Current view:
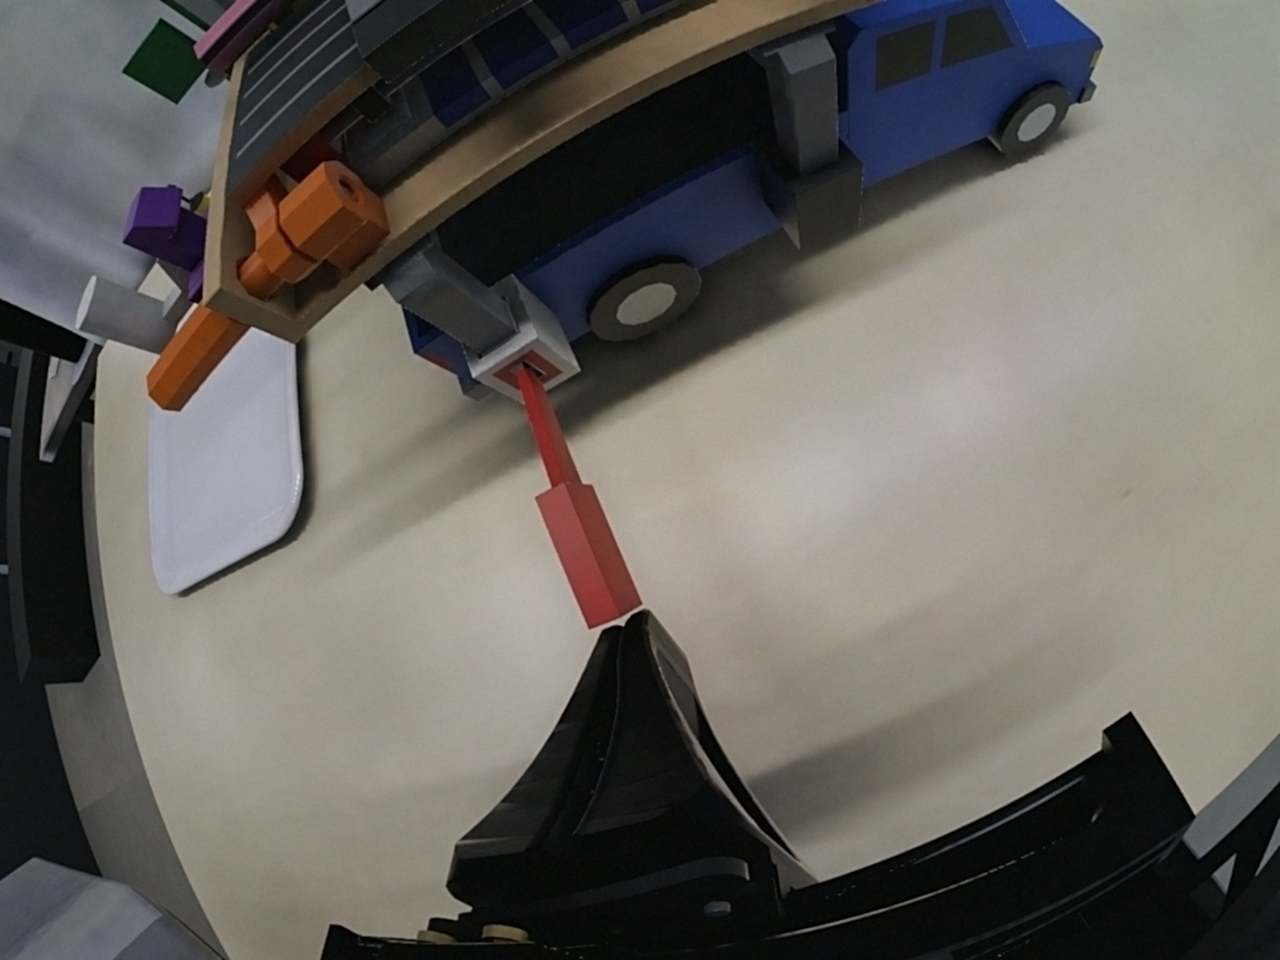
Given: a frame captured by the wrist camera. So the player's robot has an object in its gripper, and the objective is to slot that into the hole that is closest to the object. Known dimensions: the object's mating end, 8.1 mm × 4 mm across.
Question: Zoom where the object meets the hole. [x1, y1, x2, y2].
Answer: [450, 320, 600, 470]
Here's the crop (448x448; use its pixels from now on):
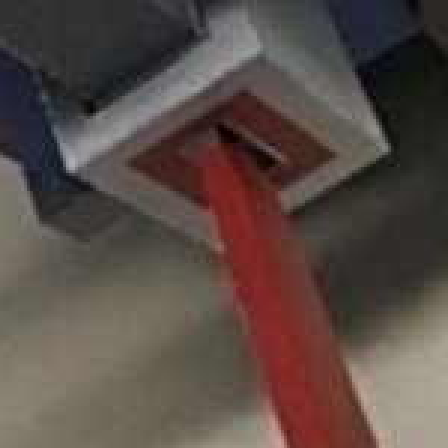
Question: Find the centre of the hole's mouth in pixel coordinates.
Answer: (235, 158)
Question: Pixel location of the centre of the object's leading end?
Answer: (224, 151)
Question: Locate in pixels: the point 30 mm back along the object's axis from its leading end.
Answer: (337, 437)
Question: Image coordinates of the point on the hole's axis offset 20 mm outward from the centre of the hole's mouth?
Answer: (302, 332)
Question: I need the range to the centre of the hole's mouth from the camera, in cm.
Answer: 16.6 cm
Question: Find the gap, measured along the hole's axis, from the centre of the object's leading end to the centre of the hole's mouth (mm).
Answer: 2.4 mm
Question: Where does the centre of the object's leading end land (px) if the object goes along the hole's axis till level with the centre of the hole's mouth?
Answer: (217, 131)
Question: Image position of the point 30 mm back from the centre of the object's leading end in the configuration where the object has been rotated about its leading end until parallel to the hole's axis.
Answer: (331, 431)
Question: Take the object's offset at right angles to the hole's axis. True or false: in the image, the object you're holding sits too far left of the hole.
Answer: True
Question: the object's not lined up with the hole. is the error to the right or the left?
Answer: to the left
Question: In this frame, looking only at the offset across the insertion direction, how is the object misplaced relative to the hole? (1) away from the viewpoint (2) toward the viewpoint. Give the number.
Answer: 2
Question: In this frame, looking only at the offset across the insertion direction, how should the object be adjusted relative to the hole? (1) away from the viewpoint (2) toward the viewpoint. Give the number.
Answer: 1
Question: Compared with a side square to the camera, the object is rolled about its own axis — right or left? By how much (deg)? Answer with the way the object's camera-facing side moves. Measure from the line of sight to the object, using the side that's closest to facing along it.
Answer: left, 22°
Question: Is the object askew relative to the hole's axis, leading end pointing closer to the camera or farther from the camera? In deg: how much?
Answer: closer, 5°
